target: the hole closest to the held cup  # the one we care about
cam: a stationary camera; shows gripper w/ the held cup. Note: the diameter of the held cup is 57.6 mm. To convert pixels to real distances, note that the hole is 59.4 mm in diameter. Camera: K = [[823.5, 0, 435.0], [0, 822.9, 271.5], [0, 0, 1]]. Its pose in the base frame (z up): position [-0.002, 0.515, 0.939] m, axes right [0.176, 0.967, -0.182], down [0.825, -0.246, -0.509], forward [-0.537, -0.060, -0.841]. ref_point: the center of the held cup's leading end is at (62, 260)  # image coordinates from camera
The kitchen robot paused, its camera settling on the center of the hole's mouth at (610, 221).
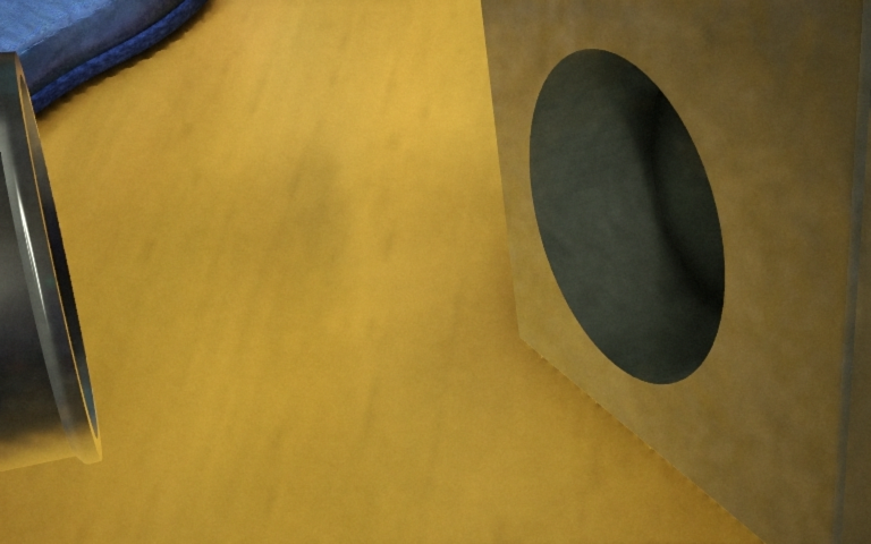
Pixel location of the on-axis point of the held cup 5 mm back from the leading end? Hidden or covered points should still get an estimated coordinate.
(23, 266)

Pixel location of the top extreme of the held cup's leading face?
(20, 59)

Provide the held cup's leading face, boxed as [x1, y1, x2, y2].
[15, 52, 102, 460]

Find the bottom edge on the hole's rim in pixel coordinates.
(651, 383)

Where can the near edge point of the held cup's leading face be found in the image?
(48, 247)

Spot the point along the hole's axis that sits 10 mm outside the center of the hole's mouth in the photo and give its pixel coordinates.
(560, 235)

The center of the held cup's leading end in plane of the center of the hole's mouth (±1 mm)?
No

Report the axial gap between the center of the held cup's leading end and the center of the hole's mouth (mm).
86.7 mm

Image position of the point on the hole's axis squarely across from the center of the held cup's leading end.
(95, 370)

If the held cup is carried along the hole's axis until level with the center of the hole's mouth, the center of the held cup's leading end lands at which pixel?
(589, 128)

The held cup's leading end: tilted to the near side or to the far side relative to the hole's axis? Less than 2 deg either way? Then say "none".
Far side

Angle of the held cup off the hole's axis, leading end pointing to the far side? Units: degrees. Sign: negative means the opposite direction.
5

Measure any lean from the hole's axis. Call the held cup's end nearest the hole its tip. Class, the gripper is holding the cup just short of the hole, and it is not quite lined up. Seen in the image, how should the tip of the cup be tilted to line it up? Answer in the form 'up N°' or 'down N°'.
up 4°

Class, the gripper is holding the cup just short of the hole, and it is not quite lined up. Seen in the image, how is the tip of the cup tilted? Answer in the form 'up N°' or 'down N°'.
down 4°

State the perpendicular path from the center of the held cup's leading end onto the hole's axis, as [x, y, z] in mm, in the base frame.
[12.9, -0.1, -10.3]

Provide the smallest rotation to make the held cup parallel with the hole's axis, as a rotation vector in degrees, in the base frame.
[6, 2, 1]

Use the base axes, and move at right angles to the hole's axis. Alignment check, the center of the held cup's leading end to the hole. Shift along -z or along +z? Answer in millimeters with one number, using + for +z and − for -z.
-10.3

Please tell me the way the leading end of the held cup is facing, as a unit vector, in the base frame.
[-0.19, 0.90, -0.38]

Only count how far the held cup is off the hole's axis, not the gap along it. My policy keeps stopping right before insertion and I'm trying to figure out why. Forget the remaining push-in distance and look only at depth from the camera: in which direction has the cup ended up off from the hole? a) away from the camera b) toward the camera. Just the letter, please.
b

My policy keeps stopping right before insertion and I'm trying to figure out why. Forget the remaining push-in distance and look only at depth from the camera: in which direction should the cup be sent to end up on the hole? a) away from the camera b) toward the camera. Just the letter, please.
a
